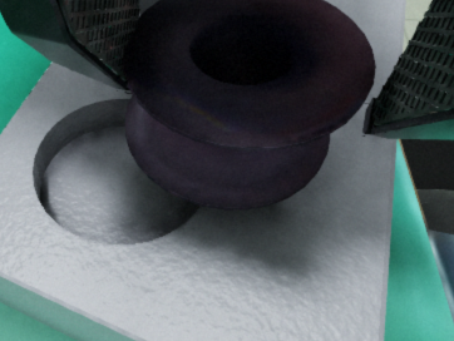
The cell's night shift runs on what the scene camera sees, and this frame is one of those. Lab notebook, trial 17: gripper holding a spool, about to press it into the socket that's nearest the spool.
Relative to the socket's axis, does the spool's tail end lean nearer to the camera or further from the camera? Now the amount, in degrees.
Nearer, 1°
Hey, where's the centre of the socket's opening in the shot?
(119, 162)
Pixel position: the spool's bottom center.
(220, 124)
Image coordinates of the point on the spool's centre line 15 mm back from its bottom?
(242, 57)
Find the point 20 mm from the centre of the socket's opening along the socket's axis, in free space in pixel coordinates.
(120, 92)
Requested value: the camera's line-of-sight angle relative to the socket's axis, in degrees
36°
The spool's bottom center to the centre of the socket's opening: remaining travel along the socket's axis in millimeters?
12.4 mm
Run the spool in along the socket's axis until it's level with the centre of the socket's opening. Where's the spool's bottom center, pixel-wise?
(207, 166)
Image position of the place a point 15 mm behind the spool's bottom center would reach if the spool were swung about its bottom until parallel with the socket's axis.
(243, 55)
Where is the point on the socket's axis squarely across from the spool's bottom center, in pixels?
(119, 122)
